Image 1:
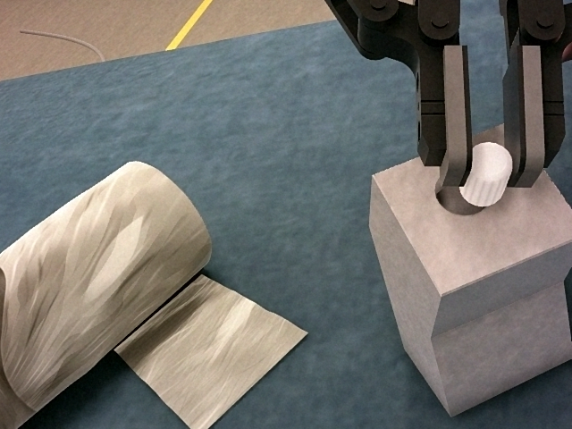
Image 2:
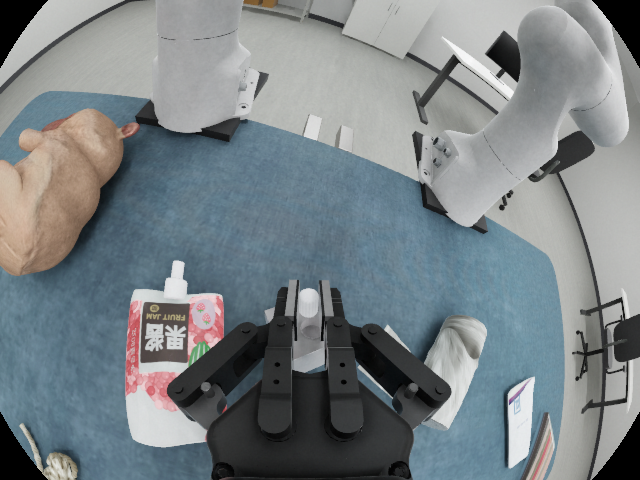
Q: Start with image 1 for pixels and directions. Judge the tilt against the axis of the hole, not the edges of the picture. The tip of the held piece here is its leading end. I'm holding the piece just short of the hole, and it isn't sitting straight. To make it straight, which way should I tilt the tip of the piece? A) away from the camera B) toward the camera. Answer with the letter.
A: B

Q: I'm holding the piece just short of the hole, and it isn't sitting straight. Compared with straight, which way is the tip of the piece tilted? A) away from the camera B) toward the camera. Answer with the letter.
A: A

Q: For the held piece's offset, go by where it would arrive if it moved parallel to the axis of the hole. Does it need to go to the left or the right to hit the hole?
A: left

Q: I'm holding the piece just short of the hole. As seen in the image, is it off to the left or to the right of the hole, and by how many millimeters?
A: To the right, 5.1 mm

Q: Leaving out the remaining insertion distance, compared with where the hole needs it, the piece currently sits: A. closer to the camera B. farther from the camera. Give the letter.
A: A

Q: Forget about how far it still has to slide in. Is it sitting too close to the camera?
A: Yes
